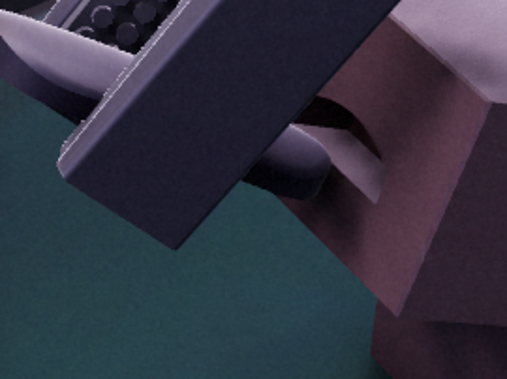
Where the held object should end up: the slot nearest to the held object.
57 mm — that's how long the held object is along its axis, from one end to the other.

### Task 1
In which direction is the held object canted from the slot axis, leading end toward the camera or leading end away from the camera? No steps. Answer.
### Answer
toward
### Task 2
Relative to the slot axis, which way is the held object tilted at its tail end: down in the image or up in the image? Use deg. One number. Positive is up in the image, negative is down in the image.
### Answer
+13.2
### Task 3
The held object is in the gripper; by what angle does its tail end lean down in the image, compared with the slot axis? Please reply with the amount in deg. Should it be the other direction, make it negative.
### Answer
-13.2
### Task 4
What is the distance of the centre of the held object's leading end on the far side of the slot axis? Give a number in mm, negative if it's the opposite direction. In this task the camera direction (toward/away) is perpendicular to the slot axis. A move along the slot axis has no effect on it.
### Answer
+2.9
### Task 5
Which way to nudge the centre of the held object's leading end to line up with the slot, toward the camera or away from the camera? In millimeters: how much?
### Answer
toward, 2.9 mm
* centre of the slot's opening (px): (342, 138)
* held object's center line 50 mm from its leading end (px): (25, 50)
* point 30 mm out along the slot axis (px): (177, 118)
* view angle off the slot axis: 51.7°
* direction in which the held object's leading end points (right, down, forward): [0.80, 0.33, 0.50]
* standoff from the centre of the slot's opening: 1.1 mm
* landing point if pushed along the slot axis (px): (327, 167)
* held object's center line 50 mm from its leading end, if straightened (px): (36, 133)
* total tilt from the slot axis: 16.6°
